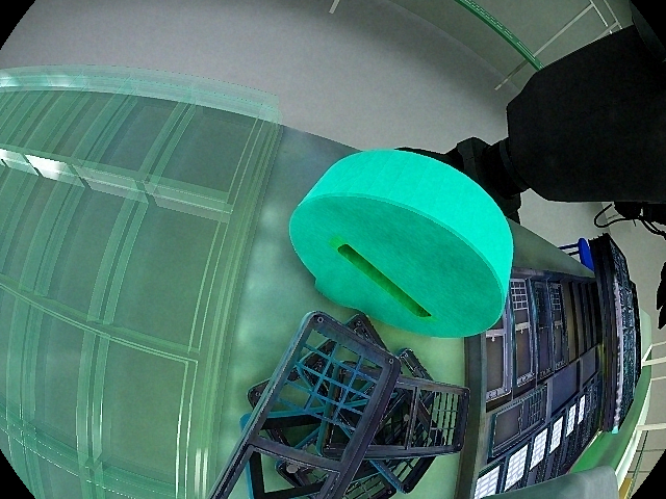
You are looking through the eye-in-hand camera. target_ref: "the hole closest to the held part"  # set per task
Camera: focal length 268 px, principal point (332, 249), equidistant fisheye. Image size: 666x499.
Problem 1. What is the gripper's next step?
Swing the held part's rear end 5° left, pivoting on its leading end. Shift the held part 5.2 mm towards the camera. Then guide it straight in.

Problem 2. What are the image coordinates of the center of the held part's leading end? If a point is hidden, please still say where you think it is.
(360, 336)

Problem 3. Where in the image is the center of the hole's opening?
(387, 284)

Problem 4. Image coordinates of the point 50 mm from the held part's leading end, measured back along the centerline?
(312, 438)

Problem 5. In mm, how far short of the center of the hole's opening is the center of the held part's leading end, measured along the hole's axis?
26.4 mm

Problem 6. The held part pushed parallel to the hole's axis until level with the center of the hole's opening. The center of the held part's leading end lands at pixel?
(384, 289)
